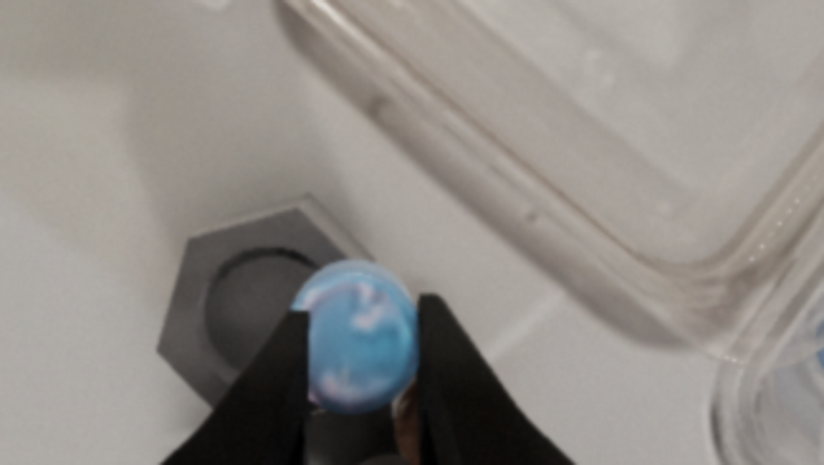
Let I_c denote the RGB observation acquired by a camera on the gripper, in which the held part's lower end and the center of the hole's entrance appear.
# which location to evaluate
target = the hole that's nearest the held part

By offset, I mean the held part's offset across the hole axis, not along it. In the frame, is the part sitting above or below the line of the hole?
Above
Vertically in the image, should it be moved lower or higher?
Lower
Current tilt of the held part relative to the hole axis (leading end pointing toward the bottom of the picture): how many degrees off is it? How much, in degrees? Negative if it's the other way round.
0
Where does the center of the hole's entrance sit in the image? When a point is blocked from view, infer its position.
(268, 320)
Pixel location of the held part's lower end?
(353, 321)
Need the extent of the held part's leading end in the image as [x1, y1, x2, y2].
[291, 258, 415, 386]
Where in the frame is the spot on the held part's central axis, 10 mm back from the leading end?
(352, 339)
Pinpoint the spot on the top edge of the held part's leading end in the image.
(354, 258)
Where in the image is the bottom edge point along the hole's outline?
(267, 395)
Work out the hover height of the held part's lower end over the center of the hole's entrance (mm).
5.0
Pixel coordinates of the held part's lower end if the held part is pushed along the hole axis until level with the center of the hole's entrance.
(354, 314)
